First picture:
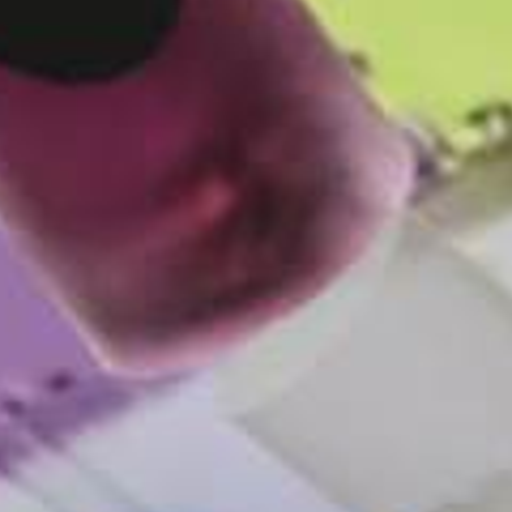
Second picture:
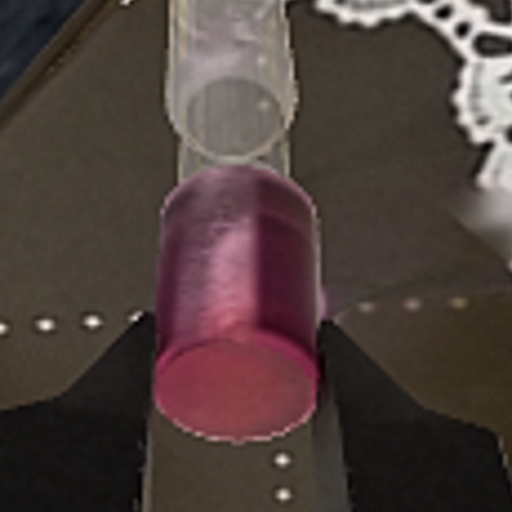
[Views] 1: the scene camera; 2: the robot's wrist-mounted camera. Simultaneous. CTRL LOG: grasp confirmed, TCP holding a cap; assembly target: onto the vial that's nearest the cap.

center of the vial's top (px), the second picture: [235, 206]
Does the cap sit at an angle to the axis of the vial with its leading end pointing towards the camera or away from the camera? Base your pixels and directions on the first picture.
away
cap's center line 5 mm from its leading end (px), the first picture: [193, 172]
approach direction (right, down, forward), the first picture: [0.77, 0.61, 0.17]
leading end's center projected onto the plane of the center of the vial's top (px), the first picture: [308, 300]
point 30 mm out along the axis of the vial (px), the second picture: [240, 365]
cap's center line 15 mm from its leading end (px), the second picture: [236, 327]
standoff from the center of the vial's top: 3.2 mm
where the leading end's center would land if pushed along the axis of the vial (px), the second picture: [238, 207]
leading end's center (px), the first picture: [255, 257]
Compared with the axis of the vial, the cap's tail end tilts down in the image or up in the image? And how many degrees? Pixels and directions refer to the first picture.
14 degrees up
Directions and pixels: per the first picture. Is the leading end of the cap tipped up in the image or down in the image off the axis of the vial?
down
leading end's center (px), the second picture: [238, 222]
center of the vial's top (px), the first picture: [307, 305]
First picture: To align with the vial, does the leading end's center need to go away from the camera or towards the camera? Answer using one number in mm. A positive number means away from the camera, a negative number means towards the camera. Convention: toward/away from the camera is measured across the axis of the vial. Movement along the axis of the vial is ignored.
-0.3
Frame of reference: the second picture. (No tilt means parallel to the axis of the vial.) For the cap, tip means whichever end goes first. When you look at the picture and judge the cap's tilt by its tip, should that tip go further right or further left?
The tip should go further left.
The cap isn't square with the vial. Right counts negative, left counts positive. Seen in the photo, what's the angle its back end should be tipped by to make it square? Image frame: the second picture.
-2°
